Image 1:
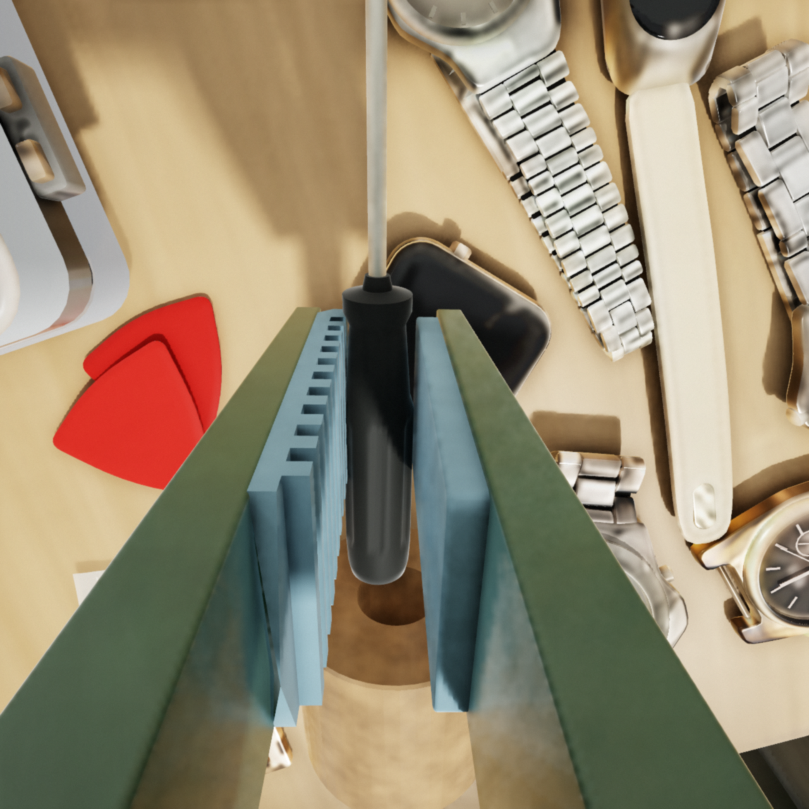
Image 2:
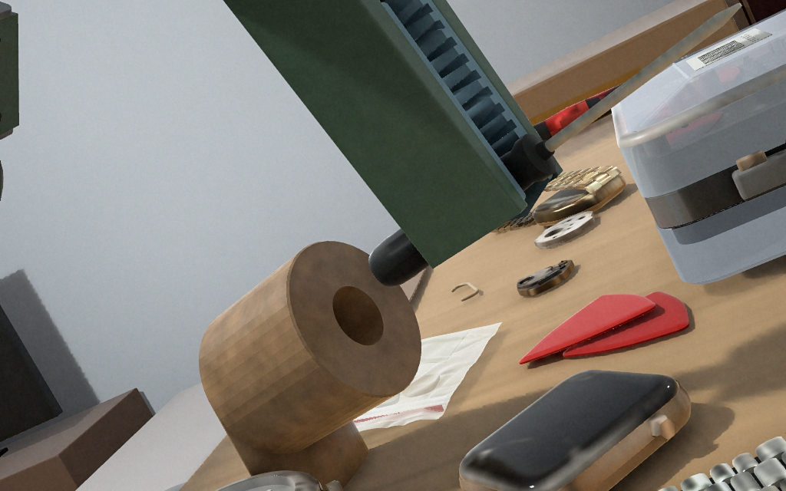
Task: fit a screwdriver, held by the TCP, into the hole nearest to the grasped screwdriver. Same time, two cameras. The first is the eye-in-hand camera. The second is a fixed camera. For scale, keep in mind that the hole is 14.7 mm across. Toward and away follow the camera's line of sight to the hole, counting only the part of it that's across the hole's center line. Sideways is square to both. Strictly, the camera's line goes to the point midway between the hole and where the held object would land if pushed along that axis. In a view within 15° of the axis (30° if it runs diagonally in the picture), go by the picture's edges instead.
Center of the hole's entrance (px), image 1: (396, 594)
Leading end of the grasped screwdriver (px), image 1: (378, 569)
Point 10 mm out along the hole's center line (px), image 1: (396, 551)
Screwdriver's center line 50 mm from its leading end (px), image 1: (376, 275)
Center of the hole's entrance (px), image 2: (358, 315)
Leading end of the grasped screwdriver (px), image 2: (382, 270)
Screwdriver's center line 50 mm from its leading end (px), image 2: (548, 146)
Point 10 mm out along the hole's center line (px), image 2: (387, 295)
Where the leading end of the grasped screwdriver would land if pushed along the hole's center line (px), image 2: (352, 292)
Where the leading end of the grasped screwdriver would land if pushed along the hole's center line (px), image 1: (379, 615)
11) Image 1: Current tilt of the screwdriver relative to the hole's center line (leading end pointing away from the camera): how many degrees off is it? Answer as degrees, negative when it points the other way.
1.1
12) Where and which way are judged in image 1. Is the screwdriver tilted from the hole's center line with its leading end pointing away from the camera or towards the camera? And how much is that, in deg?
Away, 1.1°
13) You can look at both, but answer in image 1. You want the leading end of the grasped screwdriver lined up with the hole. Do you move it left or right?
Right
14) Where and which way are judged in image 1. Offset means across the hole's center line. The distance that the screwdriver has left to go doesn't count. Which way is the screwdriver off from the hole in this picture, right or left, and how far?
Left, 3.1 mm
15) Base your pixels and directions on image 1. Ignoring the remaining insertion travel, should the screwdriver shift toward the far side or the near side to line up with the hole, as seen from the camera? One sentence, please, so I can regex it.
It should shift toward the far side.
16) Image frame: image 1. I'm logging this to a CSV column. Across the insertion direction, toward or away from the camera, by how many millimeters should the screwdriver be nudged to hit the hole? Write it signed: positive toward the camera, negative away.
-4.9
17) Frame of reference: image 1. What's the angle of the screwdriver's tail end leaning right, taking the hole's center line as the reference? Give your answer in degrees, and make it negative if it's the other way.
1.1
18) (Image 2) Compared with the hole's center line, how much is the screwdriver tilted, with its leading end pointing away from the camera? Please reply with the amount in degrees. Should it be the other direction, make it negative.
1.2
